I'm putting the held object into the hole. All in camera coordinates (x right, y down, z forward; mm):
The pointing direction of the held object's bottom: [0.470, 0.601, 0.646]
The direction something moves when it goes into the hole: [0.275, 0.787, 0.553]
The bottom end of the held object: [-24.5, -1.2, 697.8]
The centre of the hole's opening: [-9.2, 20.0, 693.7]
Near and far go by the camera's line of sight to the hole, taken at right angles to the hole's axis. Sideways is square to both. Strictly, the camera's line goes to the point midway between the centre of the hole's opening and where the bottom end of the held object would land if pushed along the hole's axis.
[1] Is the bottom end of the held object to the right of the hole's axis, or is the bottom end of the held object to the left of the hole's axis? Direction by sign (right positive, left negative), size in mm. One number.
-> -7

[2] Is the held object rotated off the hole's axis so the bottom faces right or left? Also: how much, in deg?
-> Right, 14°

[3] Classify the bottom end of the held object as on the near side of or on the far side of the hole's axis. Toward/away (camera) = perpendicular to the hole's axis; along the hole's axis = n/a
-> Far side

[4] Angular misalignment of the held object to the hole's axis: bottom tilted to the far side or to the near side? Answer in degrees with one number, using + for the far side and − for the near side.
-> 8
